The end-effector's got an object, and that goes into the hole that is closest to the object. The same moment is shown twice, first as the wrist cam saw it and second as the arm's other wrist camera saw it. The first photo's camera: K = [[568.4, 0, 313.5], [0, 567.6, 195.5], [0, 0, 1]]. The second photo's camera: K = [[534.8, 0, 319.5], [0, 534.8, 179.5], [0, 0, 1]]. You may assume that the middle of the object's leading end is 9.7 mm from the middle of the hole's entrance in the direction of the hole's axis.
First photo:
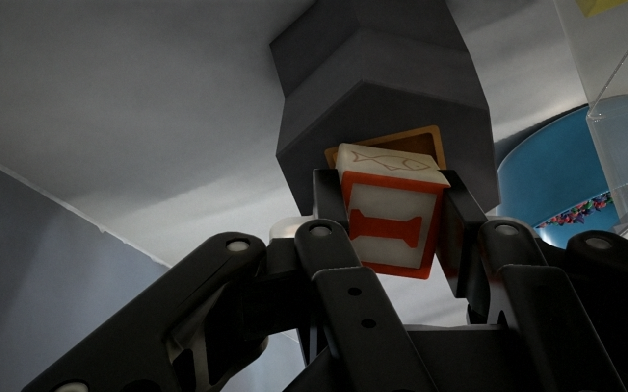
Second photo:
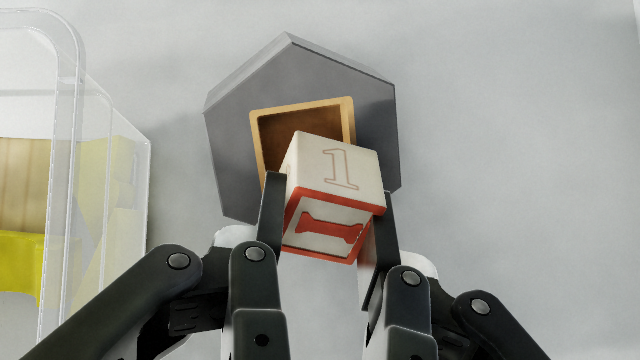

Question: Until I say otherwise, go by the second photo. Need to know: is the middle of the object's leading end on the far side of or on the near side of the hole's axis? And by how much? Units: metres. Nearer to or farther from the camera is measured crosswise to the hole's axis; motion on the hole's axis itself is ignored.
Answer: 0.005 m to the far side
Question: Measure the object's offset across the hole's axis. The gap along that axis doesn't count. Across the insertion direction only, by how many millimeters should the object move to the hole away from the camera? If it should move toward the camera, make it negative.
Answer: -5 mm
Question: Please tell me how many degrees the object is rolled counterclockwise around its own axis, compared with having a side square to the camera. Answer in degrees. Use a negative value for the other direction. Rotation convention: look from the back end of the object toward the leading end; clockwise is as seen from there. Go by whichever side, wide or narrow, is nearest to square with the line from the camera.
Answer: -22
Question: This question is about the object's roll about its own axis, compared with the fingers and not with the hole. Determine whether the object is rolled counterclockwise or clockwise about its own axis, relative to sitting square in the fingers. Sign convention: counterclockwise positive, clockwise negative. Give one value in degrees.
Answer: -7
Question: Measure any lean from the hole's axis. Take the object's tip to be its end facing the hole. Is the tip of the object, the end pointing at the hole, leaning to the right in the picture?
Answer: Yes
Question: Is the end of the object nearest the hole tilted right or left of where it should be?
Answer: right
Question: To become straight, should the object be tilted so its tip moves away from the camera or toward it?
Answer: It should be tilted so its tip moves away from the camera.
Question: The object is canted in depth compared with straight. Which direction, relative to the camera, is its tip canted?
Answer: Toward the camera
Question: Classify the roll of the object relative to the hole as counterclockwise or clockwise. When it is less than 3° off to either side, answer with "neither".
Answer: clockwise
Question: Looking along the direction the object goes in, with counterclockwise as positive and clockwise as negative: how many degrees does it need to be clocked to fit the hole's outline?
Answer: 25°
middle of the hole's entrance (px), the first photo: [391, 181]
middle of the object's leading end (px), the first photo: [377, 191]
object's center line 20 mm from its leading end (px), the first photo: [383, 213]
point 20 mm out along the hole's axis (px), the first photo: [394, 220]
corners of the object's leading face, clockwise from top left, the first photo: [338, 141], [432, 154], [414, 238], [325, 226]
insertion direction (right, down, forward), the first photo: [0.05, -0.64, 0.76]
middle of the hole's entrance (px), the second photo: [306, 152]
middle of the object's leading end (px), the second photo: [322, 170]
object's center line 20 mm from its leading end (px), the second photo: [324, 209]
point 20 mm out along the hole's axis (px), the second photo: [313, 170]
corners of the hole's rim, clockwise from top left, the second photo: [255, 116], [346, 102], [355, 185], [269, 199]
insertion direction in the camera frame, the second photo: [-0.13, -0.36, 0.92]
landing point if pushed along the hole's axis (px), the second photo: [319, 161]
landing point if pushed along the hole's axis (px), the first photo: [376, 173]
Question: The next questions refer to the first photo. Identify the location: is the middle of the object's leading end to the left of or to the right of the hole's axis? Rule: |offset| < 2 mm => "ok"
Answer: left
